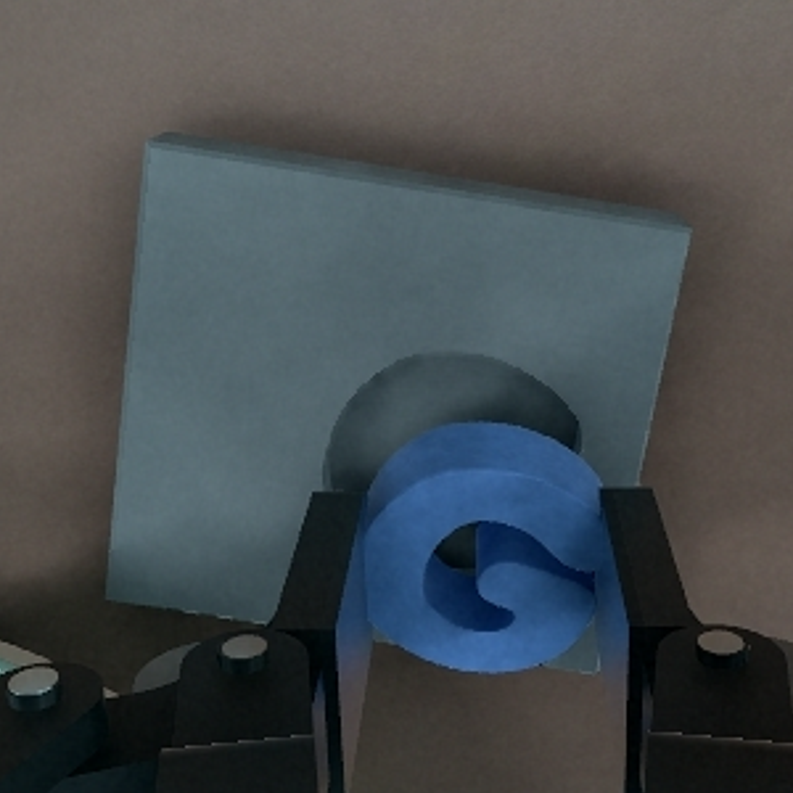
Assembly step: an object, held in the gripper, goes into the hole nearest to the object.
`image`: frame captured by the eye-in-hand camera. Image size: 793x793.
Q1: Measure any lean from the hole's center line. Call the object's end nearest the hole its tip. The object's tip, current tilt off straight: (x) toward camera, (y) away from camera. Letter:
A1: x

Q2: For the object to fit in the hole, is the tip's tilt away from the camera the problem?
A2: No

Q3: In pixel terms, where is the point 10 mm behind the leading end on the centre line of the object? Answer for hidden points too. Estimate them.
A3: (483, 563)

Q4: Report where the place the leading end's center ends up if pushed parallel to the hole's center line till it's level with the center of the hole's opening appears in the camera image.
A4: (482, 500)

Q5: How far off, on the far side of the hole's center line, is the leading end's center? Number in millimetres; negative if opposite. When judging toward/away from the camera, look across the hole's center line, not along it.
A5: 4.2

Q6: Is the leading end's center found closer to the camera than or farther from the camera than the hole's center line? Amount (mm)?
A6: Farther, 4.2 mm

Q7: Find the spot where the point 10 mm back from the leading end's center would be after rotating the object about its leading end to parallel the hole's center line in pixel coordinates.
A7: (482, 549)

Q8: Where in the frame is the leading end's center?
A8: (482, 519)

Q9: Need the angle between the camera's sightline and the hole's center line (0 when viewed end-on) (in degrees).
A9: 20 degrees

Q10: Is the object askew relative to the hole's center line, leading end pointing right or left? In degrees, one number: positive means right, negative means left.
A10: -1

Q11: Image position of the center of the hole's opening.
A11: (452, 469)
